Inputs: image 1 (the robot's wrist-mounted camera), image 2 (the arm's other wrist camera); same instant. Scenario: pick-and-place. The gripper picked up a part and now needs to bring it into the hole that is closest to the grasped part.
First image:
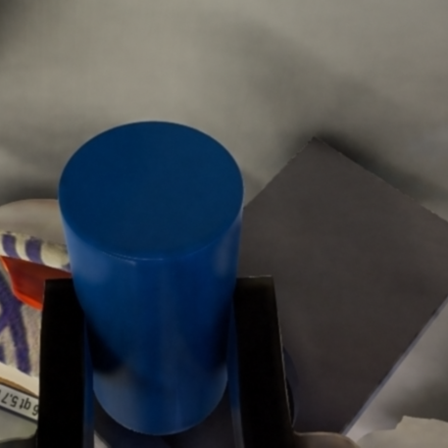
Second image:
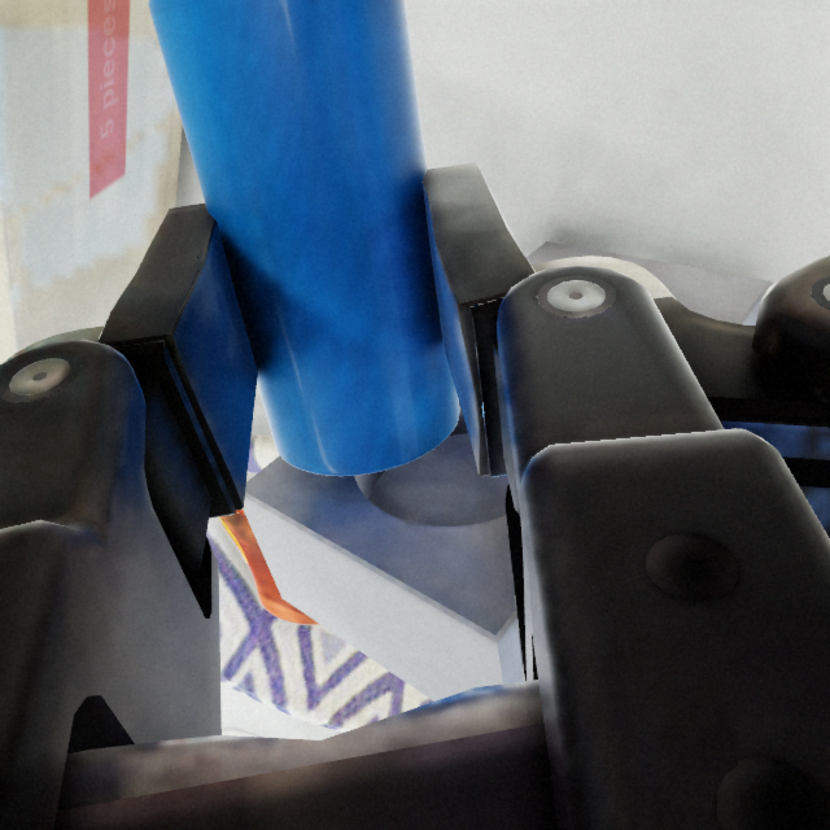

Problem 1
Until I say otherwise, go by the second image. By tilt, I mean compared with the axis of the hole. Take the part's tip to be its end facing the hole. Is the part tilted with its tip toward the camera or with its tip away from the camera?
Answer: It's tilted 9° with its tip toward the camera.

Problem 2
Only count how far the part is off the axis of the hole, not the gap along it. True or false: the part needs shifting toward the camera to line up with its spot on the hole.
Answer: True

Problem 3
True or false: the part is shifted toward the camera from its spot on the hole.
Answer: False

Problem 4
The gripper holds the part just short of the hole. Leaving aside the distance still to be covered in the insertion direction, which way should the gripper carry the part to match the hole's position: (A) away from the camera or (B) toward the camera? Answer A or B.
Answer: B

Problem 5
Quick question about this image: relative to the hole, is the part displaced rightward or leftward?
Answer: It's displaced leftward.

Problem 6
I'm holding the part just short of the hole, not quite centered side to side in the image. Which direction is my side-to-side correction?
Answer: Rightward.
